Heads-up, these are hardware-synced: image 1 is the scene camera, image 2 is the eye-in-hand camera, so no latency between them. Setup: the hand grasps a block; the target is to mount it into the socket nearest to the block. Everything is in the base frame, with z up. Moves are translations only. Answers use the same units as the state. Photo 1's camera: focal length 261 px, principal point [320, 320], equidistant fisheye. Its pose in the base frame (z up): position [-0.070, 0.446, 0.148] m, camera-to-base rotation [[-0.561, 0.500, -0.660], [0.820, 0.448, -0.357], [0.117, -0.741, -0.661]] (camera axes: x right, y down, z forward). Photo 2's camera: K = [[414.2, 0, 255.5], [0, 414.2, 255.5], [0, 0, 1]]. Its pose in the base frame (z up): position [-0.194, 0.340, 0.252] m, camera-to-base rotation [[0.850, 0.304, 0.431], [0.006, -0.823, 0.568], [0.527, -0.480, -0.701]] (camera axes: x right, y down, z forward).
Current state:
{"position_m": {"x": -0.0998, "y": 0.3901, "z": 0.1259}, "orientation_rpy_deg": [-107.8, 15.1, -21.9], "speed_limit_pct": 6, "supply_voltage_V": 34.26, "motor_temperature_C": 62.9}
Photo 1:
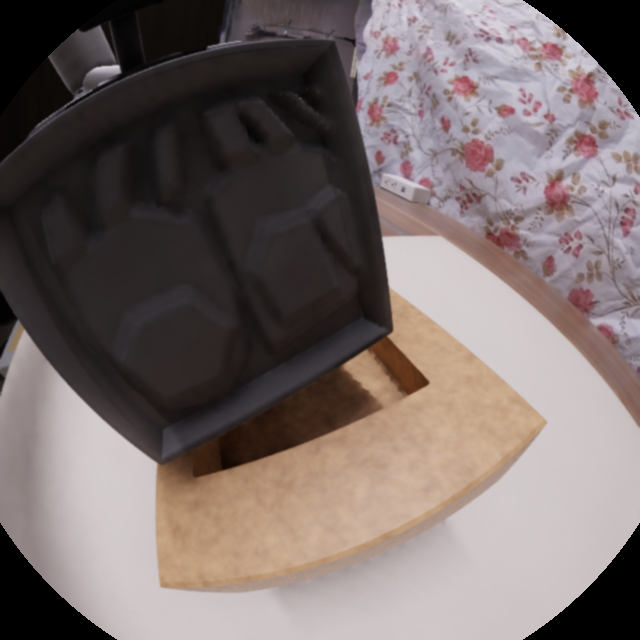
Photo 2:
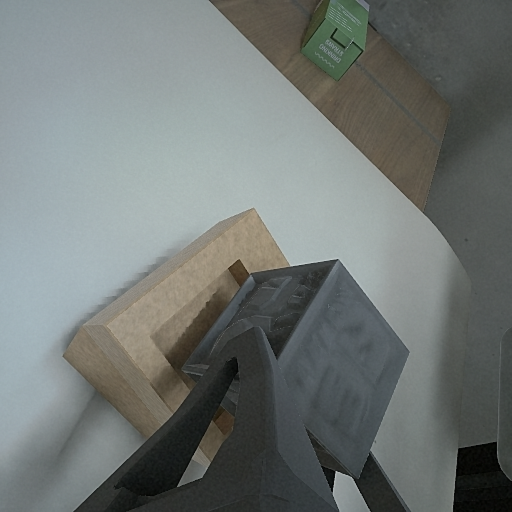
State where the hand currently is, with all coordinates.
{"x": -0.0998, "y": 0.3901, "z": 0.1259}
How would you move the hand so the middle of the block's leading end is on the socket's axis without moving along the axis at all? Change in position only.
{"x": -0.0063, "y": 0.0037, "z": 0.0020}
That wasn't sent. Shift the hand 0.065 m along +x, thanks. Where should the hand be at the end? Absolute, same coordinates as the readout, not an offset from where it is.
{"x": -0.0348, "y": 0.3901, "z": 0.1259}
